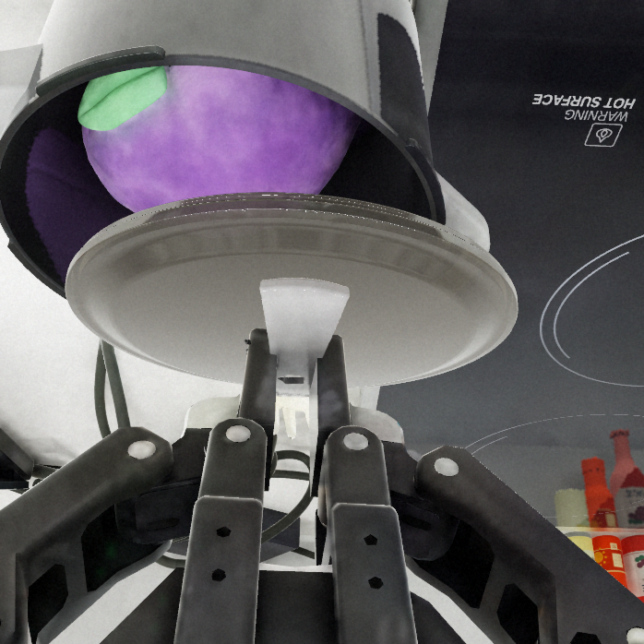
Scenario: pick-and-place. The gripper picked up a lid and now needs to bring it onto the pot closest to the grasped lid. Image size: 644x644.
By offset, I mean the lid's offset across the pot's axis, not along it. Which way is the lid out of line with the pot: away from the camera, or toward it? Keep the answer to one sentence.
It is out of line away from the camera.
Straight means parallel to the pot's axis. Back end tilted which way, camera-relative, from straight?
Away from the camera.
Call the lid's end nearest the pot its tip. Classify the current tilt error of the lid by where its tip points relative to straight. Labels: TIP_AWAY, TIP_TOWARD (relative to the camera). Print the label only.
TIP_TOWARD
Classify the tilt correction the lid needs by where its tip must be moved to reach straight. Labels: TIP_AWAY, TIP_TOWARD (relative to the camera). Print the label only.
TIP_AWAY
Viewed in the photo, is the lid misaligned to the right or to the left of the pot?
Right
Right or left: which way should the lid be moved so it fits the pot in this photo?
left
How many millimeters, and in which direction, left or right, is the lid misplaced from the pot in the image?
20.6 mm, right
